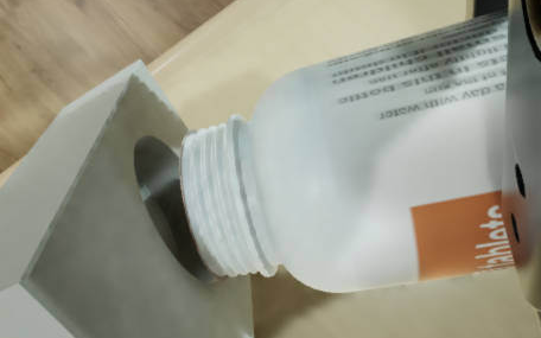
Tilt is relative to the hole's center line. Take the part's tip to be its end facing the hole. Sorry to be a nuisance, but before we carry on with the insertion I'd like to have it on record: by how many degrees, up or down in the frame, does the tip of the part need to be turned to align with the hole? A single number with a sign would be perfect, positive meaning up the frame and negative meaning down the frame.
-14°
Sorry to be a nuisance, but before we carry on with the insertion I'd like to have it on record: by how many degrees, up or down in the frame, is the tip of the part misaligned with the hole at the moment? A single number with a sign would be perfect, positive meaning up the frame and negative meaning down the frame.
+14°
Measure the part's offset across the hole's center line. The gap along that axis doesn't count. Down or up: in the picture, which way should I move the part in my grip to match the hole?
up
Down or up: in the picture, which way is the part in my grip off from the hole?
down
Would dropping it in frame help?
No
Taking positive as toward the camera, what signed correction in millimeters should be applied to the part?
-2.5 mm
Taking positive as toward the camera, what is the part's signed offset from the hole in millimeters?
+2.5 mm
